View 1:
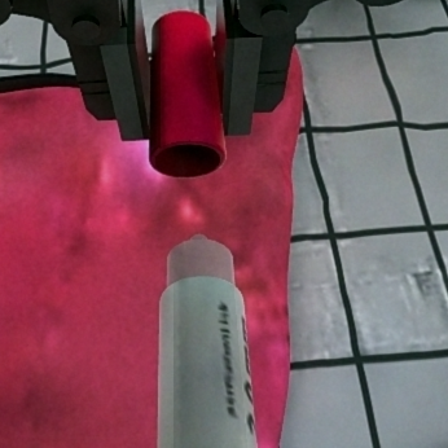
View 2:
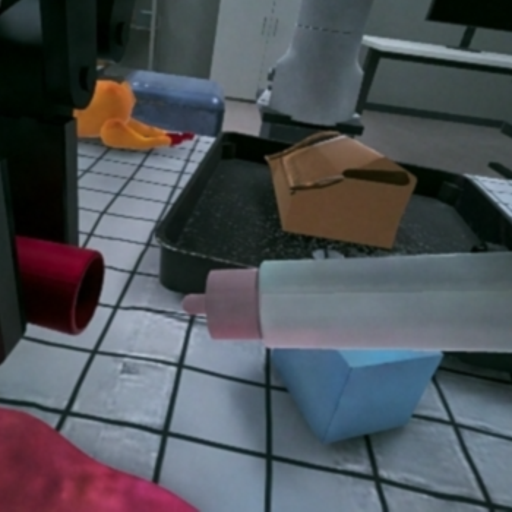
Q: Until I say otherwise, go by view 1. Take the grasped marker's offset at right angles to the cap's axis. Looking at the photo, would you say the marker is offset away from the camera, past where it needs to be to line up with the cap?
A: No
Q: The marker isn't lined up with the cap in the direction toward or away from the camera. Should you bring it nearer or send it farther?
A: Farther
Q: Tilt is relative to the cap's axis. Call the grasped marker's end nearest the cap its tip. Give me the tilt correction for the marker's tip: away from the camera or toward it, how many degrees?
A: Toward the camera, 17.7°
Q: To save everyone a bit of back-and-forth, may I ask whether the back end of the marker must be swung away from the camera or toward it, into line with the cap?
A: Away
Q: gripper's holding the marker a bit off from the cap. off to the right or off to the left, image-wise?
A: to the right
